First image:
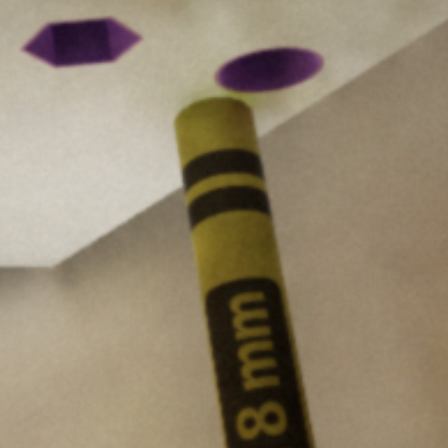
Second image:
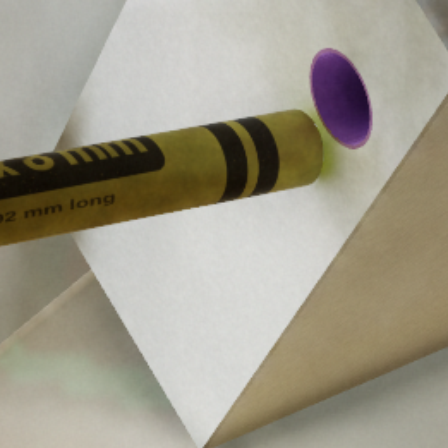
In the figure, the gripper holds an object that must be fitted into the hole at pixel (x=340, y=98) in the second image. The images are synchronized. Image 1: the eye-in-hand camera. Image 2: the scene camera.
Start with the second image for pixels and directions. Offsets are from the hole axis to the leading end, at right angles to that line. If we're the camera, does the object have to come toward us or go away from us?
toward us

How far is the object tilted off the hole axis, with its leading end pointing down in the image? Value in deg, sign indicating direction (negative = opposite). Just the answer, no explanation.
7.8

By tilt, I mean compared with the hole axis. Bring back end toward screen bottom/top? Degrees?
Toward screen bottom, 7.8°

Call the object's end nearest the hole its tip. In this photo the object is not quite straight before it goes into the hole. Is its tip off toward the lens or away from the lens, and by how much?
Away from the lens, 6.1°
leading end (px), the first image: (212, 116)
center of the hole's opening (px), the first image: (269, 70)
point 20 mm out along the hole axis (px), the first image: (302, 273)
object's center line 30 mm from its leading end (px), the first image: (261, 397)
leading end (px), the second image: (302, 147)
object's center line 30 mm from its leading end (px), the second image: (61, 192)
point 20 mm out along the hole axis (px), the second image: (178, 158)
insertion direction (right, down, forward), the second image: [0.78, -0.37, 0.51]
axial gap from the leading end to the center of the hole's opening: 0.9 mm
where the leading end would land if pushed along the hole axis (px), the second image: (308, 144)
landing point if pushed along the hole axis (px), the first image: (211, 108)

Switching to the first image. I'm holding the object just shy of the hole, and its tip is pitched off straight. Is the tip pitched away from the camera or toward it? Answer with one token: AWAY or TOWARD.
AWAY

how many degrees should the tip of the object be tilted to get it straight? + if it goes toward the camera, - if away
+9.8°
